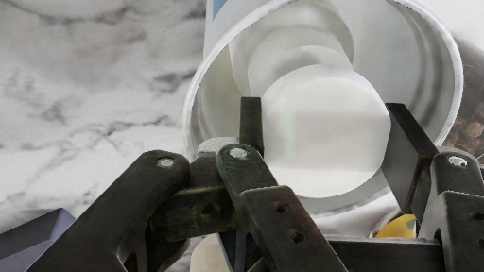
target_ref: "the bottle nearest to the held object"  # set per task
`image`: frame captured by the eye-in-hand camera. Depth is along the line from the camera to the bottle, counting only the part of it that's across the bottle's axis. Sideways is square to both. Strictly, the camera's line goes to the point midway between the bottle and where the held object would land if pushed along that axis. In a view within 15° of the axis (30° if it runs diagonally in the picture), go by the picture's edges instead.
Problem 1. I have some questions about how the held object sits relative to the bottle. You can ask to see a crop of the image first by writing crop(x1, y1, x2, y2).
crop(210, 0, 450, 240)
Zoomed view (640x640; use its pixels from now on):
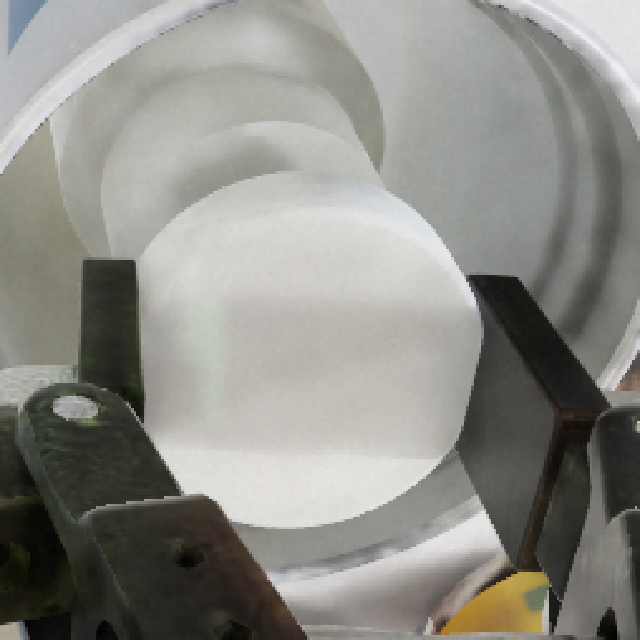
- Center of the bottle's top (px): (252, 247)
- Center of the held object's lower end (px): (287, 334)
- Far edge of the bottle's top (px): (290, 347)
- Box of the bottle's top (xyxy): [113, 122, 391, 357]
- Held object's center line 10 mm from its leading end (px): (299, 369)
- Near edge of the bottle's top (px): (209, 132)
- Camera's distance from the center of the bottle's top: 18.4 cm
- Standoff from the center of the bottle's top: 17.5 mm
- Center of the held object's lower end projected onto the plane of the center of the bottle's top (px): (259, 262)
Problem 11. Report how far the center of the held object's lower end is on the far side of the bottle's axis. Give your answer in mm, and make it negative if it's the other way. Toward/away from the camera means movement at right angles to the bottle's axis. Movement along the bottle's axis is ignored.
2.9
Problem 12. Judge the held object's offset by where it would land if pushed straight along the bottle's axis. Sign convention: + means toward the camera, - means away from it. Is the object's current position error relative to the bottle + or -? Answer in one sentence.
The error is -.
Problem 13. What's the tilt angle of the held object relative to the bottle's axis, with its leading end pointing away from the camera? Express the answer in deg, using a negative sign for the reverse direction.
12
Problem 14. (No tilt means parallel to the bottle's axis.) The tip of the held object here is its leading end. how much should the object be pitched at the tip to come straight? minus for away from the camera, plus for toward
+12°
